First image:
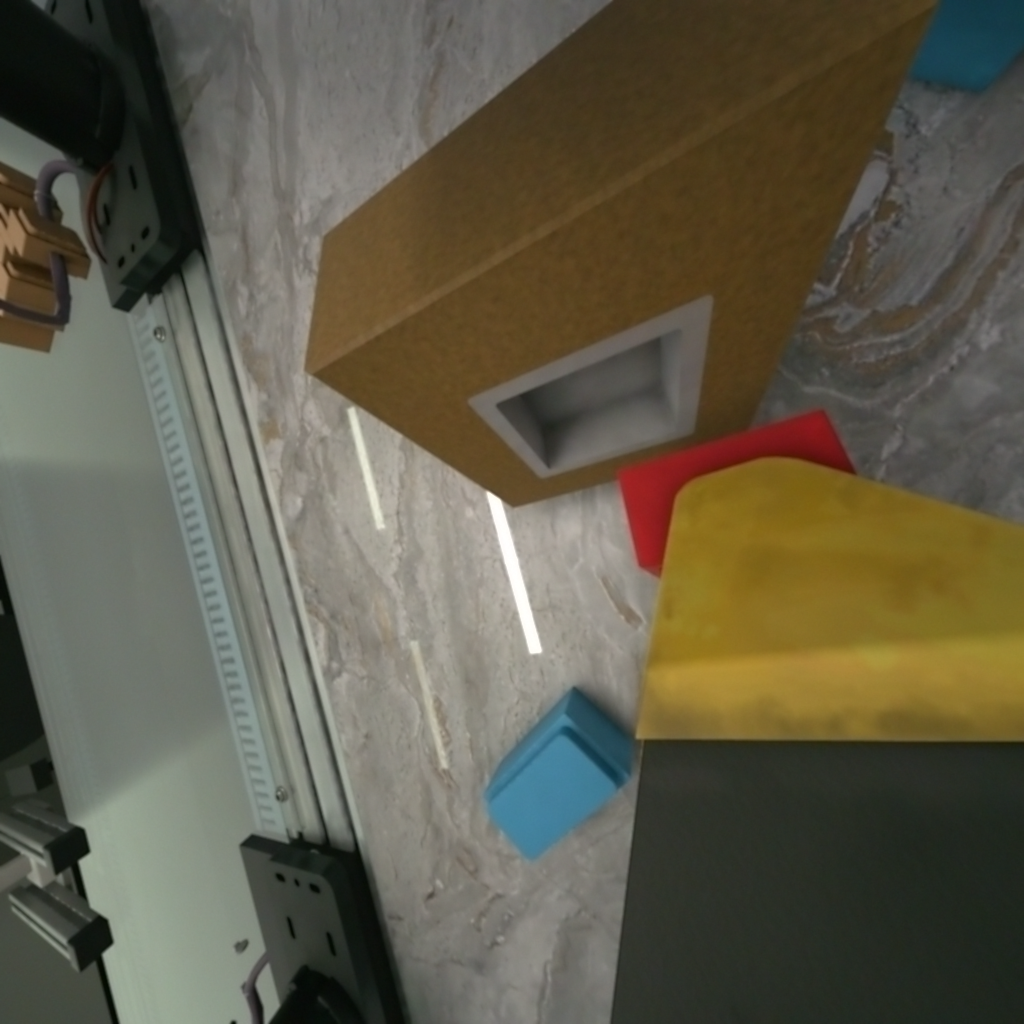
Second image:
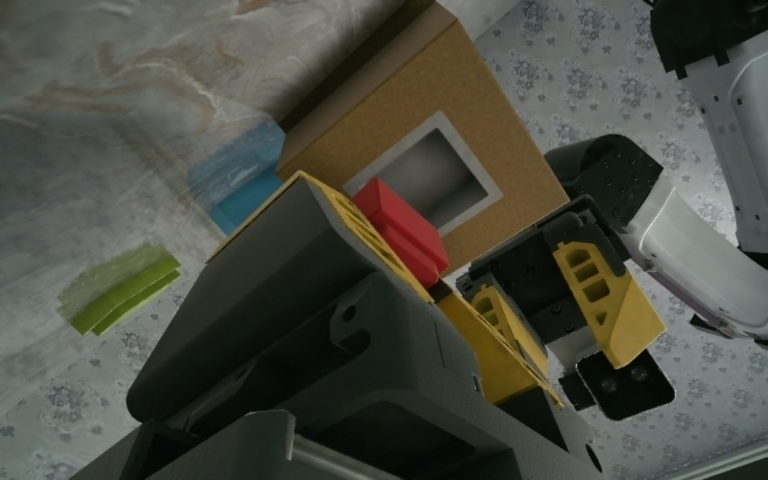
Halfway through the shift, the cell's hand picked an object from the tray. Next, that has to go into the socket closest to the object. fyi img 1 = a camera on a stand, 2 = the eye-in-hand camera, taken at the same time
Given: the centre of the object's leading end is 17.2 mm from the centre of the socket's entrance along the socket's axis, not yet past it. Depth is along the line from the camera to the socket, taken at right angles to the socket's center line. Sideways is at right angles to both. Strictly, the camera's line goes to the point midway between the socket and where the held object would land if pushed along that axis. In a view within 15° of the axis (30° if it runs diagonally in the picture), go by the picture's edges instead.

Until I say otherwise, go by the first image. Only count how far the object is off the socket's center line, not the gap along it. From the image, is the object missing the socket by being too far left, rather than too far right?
No
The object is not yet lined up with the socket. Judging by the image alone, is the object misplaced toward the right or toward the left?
Toward the right
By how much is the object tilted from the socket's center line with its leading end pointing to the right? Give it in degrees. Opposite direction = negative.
0.9
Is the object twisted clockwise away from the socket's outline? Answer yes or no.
No
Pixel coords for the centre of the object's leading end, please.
(707, 474)
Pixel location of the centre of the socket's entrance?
(596, 419)
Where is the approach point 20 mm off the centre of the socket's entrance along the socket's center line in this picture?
(614, 497)
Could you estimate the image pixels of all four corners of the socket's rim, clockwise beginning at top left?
(493, 404), (682, 326), (677, 431), (549, 469)
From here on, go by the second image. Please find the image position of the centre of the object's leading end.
(375, 233)
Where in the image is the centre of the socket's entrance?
(424, 191)
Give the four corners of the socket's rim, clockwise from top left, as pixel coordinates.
(357, 187), (437, 126), (489, 195), (414, 244)
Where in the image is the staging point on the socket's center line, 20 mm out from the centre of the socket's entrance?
(433, 221)
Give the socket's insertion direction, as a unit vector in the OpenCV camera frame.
[-0.07, -0.60, 0.80]
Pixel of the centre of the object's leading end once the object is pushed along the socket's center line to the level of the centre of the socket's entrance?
(372, 207)
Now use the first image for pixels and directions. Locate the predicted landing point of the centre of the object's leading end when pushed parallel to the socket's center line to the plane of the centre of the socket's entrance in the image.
(683, 408)
